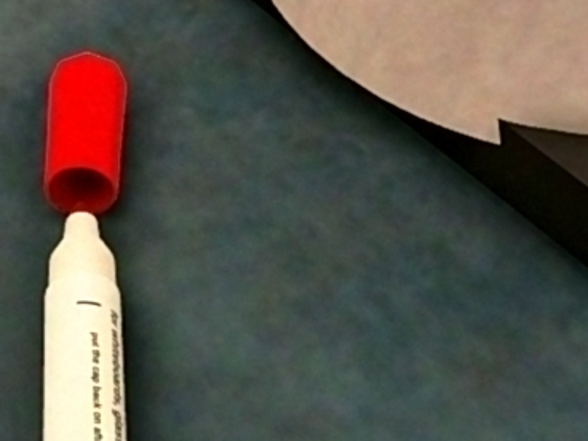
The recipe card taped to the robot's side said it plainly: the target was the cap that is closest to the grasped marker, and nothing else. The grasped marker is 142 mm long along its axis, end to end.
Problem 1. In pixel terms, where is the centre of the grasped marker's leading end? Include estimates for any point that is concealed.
[81, 203]
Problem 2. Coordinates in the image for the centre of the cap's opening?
[81, 191]
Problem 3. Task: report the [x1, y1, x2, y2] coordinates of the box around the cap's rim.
[49, 168, 112, 213]
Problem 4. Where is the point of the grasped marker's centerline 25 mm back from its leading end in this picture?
[82, 293]
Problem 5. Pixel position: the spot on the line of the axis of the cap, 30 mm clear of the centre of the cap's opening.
[73, 307]
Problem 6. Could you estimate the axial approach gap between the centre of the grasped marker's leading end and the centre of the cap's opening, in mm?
3.5
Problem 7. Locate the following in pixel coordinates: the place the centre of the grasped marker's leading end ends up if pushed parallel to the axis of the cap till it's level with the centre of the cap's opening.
[81, 190]
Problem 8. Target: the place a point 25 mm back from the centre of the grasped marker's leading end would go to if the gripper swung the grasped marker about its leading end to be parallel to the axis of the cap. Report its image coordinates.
[74, 300]
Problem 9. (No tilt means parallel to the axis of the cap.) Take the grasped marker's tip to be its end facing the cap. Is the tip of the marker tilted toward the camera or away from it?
away
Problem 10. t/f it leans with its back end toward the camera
true
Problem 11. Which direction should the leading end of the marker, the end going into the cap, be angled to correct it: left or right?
right
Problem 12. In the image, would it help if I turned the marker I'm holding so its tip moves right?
Yes
